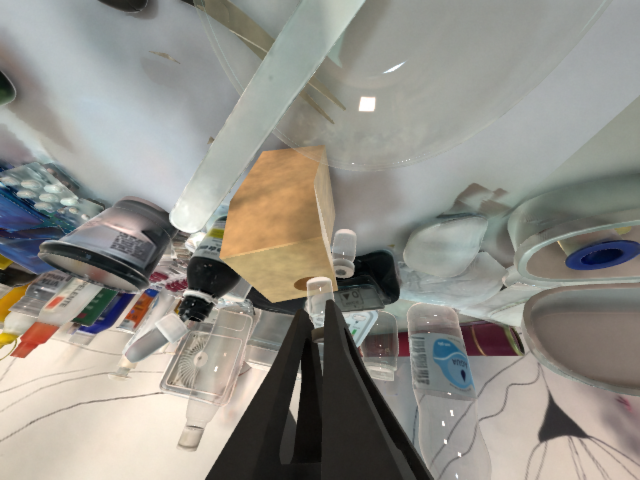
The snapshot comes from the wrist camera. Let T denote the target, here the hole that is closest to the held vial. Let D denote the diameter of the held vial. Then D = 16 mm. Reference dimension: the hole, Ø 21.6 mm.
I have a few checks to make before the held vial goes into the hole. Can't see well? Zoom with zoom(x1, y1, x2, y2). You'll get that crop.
zoom(250, 250, 350, 350)
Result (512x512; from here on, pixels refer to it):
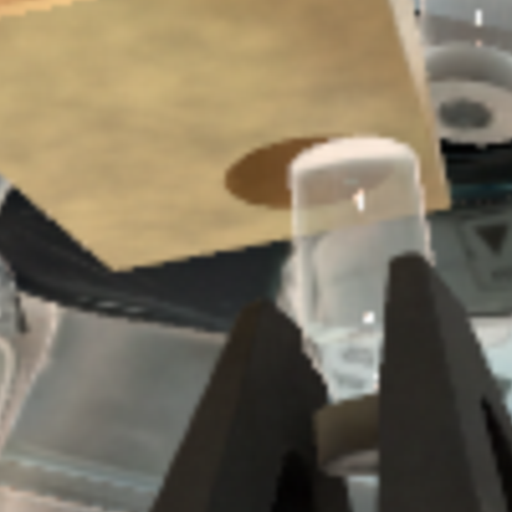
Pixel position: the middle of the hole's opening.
(309, 174)
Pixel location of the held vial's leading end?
(353, 166)
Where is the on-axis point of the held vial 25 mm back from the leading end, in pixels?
(376, 372)
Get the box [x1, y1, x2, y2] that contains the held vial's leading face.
[290, 136, 416, 194]
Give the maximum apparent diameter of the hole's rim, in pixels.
170 px
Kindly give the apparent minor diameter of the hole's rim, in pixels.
70 px
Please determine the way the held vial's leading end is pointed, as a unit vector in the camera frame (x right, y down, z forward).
[-0.11, -0.79, 0.60]
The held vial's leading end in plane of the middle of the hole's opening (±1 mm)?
Yes
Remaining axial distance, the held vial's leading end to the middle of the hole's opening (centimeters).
0.05 cm
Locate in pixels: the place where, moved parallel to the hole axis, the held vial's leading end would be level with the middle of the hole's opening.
(353, 163)
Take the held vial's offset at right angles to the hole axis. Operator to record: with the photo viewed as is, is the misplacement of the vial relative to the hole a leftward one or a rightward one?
Rightward
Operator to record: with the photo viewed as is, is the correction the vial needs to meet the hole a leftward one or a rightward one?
Leftward
